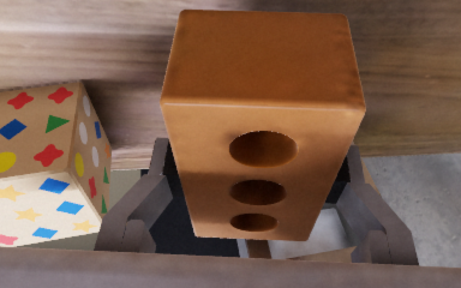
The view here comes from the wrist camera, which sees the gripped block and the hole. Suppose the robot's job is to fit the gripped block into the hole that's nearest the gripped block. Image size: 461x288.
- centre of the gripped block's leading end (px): [251, 202]
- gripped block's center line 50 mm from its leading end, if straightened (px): [257, 137]
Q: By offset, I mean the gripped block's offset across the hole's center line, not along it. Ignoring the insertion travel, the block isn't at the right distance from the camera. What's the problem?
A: It's too close to the camera.
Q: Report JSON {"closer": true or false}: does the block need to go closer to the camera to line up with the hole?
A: {"closer": false}
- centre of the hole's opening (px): [314, 214]
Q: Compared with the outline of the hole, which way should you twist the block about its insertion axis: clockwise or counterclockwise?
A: Twist it counterclockwise.
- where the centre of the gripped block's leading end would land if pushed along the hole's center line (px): [250, 215]
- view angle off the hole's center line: 31°
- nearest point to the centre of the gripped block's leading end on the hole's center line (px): [319, 200]
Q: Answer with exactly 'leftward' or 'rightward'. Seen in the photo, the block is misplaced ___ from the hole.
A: leftward
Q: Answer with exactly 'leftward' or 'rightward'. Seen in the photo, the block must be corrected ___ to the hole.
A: rightward
